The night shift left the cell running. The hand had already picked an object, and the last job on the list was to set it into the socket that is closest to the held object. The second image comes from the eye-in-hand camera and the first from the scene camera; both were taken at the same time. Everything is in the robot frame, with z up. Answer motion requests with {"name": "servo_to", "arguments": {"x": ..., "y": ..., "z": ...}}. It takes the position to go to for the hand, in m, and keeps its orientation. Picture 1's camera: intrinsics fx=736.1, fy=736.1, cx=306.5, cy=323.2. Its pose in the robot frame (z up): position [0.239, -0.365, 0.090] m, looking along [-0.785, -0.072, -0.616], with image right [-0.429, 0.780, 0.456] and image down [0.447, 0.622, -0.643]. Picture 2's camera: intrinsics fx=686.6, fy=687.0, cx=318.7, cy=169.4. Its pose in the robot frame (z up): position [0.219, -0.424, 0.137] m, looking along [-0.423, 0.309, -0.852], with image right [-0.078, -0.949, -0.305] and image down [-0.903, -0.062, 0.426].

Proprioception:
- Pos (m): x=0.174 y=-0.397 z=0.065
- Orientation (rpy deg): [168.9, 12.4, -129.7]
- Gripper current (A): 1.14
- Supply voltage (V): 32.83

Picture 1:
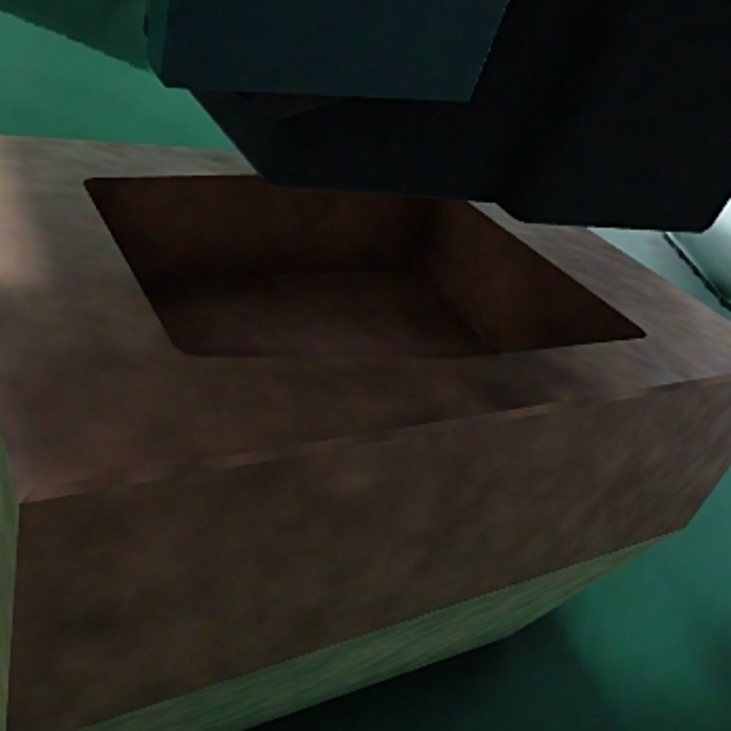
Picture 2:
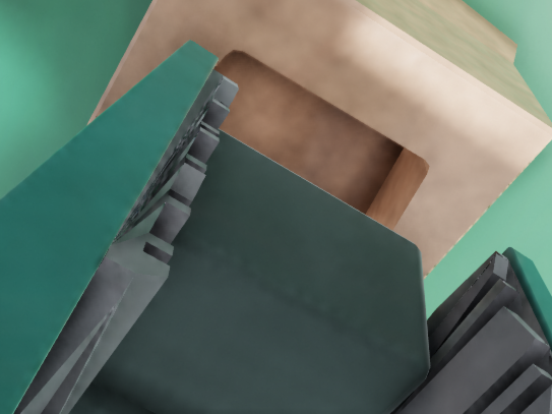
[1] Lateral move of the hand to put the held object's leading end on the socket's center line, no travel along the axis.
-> {"name": "servo_to", "arguments": {"x": 0.177, "y": -0.399, "z": 0.065}}
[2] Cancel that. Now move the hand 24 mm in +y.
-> {"name": "servo_to", "arguments": {"x": 0.174, "y": -0.373, "z": 0.065}}
